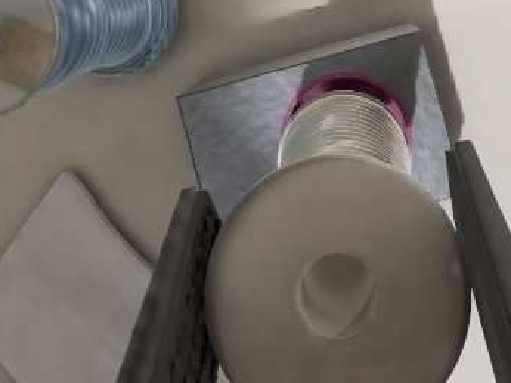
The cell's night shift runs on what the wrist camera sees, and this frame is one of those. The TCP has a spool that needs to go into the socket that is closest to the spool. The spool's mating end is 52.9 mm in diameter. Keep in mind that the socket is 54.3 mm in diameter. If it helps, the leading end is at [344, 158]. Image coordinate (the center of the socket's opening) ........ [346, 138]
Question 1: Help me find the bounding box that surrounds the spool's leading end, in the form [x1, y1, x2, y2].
[278, 90, 410, 228]
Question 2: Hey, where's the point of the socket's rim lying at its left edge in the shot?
[285, 136]
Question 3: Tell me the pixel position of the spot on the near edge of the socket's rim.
[347, 77]
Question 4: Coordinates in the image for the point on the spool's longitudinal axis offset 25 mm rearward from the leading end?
[343, 177]
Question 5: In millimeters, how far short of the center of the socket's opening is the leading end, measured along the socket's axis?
27.0 mm
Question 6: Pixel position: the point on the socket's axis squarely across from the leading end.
[345, 159]
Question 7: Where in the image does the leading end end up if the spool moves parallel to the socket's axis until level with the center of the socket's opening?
[345, 137]
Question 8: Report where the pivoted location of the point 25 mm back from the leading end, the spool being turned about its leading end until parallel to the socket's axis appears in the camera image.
[343, 183]
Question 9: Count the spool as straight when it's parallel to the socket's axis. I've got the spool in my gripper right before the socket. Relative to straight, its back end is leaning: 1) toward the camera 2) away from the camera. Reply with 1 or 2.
1
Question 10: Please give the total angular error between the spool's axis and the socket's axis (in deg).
4.9 degrees
